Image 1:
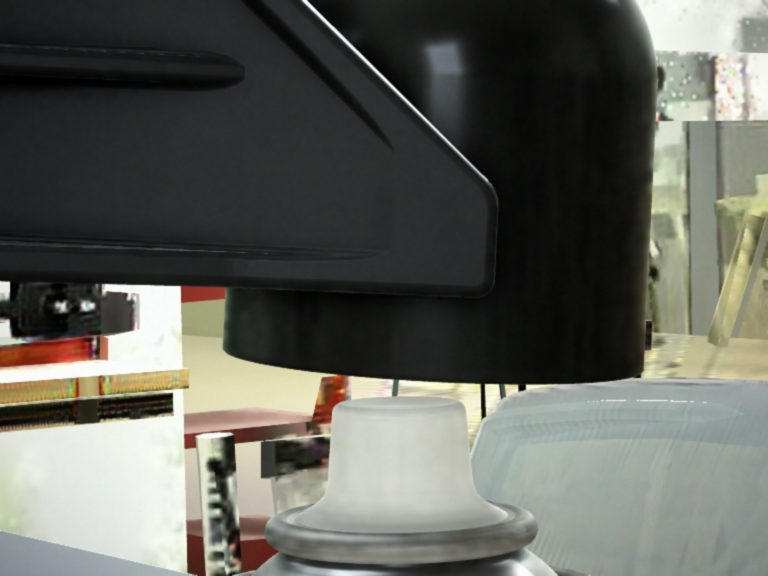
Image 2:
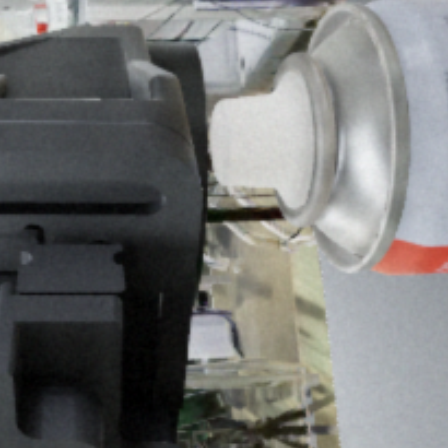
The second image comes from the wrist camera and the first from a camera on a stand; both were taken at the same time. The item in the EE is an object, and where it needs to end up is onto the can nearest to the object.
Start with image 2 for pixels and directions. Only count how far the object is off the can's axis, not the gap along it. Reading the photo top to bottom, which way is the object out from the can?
Toward the bottom
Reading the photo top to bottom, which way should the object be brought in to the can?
Toward the top
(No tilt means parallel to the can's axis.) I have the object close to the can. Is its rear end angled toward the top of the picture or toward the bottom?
Top
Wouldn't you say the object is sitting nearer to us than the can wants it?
No
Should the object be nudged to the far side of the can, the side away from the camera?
No
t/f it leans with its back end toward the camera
false
